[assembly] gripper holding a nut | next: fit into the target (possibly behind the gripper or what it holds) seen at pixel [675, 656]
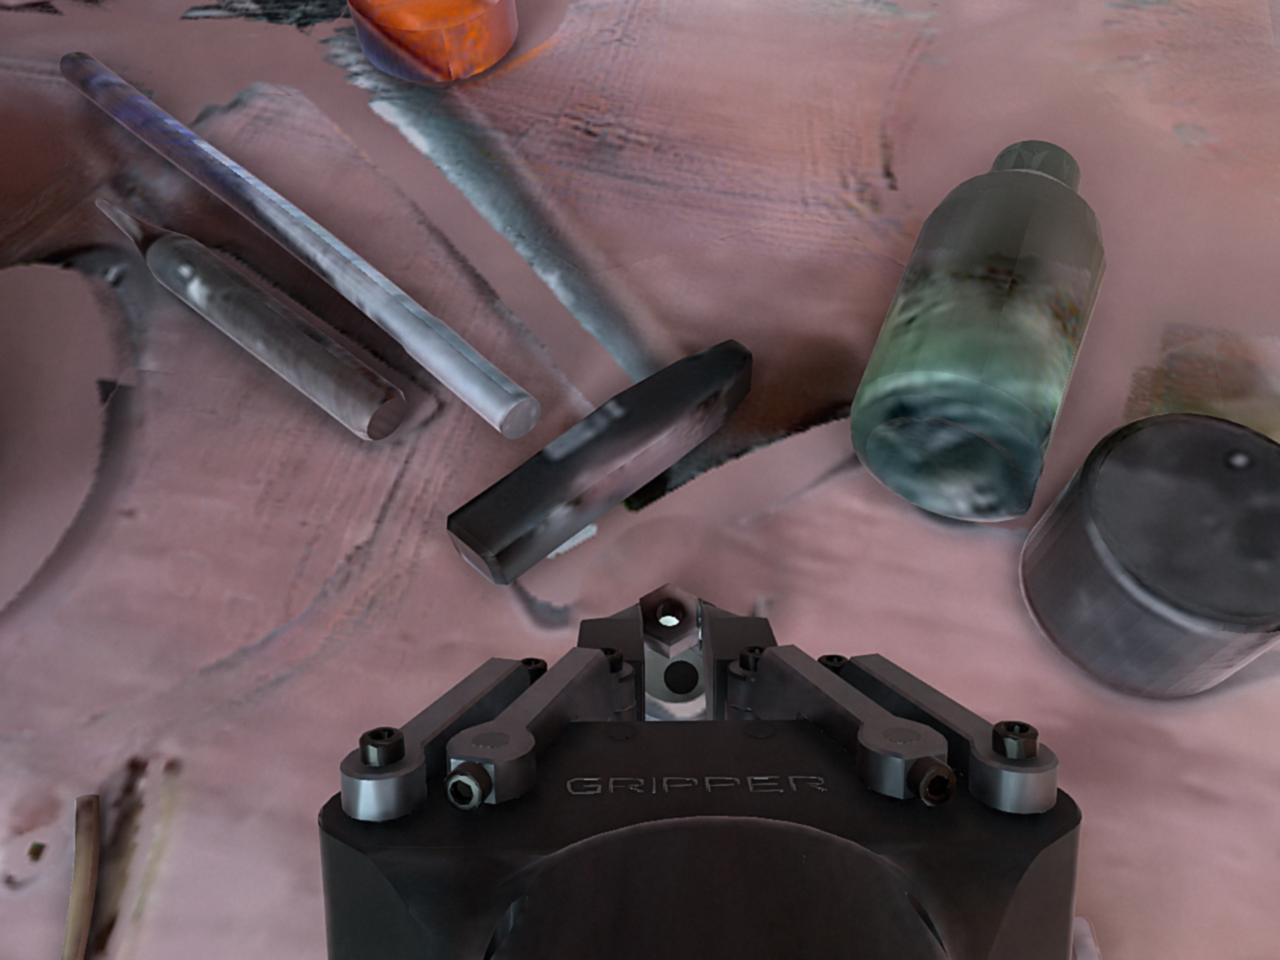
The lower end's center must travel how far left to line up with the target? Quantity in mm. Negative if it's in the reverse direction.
-2.0
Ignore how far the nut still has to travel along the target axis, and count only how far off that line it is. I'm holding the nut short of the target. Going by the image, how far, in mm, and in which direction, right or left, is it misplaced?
2.0 mm, left
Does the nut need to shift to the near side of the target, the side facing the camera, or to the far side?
far
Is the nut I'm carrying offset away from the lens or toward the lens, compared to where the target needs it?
It's offset toward the lens.
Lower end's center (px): (668, 628)
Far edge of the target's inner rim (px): (677, 612)
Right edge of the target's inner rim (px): (723, 659)
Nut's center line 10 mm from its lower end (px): (669, 612)
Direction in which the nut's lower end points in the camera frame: [0.01, 0.51, 0.86]
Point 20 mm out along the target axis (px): (676, 628)
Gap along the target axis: 27.3 mm
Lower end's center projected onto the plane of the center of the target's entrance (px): (667, 667)
